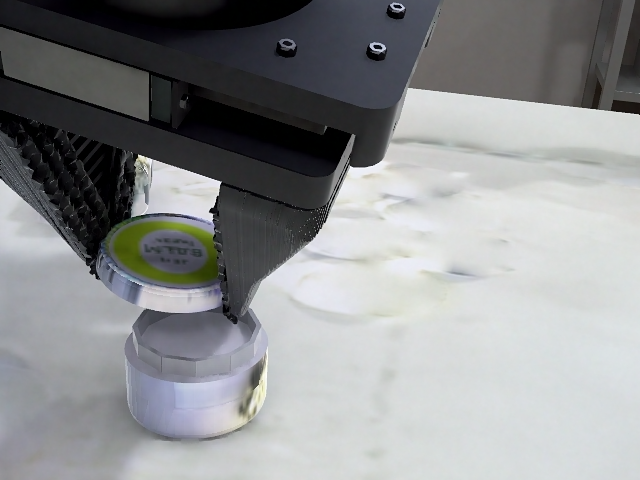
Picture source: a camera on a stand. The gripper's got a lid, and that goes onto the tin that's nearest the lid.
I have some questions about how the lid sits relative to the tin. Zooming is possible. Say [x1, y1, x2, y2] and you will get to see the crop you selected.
[20, 150, 310, 440]
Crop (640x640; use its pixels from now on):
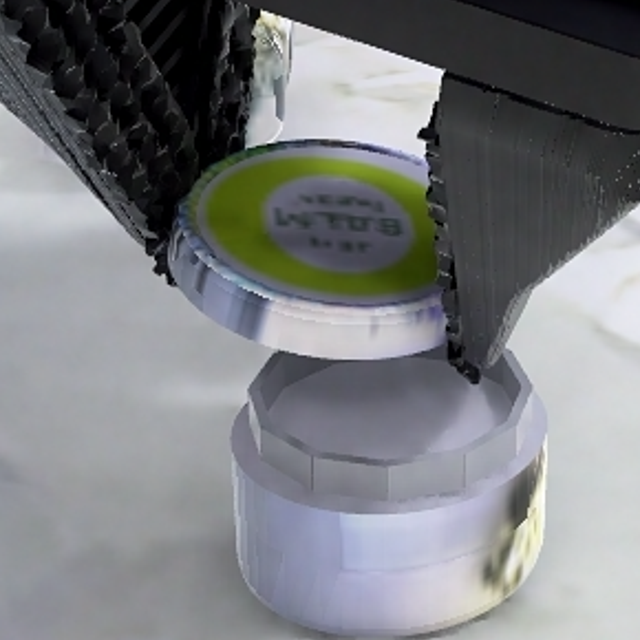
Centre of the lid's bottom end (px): (337, 262)
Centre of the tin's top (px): (391, 387)
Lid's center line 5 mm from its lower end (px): (342, 230)
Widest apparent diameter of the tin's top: 281 px
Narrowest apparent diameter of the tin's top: 145 px
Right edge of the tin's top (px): (531, 382)
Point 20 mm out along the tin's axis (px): (390, 245)
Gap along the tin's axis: 1.22 cm
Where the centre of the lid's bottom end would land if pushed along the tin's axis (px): (339, 344)
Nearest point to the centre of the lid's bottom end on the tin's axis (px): (390, 301)
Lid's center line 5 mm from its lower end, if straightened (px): (336, 227)

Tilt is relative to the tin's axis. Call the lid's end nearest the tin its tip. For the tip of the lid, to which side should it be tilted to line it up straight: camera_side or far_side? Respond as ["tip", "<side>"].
["tip", "camera_side"]

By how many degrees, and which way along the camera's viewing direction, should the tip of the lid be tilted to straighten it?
8° toward the camera

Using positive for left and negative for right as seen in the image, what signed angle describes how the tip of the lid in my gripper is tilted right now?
9°

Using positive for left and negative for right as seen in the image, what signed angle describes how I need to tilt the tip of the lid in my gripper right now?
-9°

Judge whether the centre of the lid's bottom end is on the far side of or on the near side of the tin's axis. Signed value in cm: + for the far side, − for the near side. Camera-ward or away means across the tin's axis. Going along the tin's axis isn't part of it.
1.11

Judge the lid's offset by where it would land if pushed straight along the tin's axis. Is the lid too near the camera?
No
